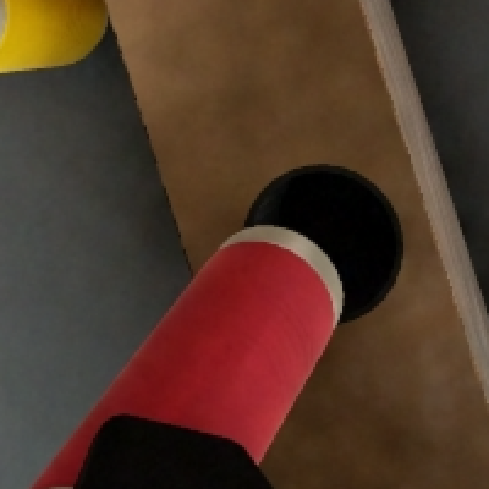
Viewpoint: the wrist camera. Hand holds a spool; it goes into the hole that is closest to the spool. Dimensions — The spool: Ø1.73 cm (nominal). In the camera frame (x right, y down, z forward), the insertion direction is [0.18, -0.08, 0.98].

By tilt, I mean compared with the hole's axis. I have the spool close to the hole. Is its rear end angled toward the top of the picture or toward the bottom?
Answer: Bottom
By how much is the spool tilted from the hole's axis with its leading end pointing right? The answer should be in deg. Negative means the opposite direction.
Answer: 9
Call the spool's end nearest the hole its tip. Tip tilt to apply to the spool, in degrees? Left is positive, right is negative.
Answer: +9°
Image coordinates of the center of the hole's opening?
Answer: x=322, y=245
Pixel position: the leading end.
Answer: x=277, y=286
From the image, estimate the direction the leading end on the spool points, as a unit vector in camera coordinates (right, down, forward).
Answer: [0.32, -0.39, 0.86]
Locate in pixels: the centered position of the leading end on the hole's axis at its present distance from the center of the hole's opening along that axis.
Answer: x=282, y=288
